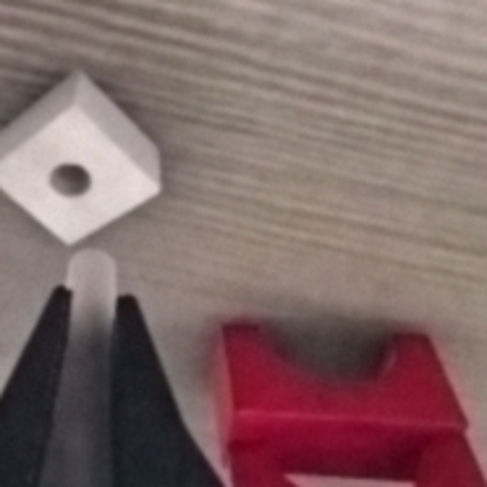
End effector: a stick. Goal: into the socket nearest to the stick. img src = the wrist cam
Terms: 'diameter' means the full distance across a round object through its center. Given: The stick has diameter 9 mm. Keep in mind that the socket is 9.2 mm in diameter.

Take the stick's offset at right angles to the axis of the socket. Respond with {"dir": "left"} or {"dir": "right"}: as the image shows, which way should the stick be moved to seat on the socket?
{"dir": "left"}

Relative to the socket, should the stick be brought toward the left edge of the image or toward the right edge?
It should be brought toward the left edge.

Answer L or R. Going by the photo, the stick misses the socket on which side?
R

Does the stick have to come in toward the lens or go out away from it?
out

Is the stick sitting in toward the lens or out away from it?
in

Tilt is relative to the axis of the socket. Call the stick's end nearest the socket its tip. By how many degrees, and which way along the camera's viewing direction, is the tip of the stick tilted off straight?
7.8° away from the camera

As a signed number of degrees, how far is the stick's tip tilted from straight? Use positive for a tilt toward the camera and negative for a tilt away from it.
-7.8°
